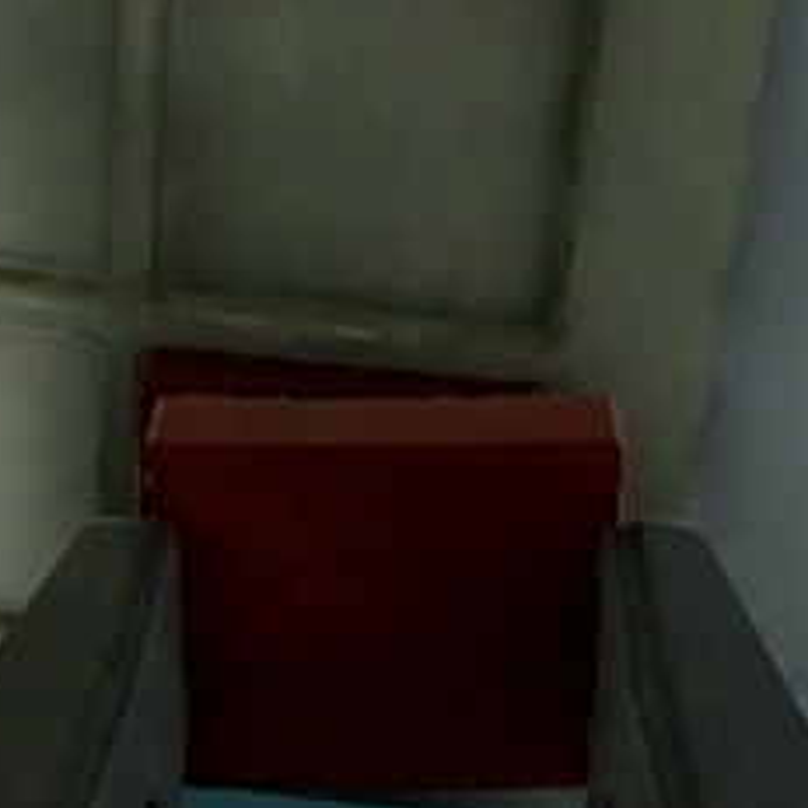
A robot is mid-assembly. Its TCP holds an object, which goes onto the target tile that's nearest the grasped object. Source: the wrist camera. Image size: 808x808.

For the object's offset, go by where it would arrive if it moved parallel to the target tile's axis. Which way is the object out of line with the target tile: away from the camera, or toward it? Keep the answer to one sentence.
It is out of line toward the camera.
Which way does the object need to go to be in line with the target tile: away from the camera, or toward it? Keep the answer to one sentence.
It needs to go away from the camera.
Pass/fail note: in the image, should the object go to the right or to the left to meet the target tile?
To the left
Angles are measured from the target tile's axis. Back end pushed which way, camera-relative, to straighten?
Away from the camera.
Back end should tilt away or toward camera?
away
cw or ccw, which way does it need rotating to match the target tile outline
cw
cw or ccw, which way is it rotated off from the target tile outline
ccw
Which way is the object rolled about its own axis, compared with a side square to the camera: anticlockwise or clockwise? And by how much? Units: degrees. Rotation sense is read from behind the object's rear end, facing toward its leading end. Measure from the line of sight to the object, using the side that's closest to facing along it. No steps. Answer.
2.1° anticlockwise
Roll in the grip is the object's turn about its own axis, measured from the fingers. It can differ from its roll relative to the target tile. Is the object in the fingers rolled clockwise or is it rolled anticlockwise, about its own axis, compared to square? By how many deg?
2.2° anticlockwise
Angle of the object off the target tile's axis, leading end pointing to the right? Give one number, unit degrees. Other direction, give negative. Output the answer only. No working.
-0.2
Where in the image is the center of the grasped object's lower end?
(389, 578)
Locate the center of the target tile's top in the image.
(330, 554)
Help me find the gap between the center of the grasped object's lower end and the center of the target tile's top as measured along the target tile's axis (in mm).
11.8
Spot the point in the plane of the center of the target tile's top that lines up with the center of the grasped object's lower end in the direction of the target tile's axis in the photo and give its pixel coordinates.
(392, 471)
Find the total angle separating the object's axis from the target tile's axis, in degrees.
1.9
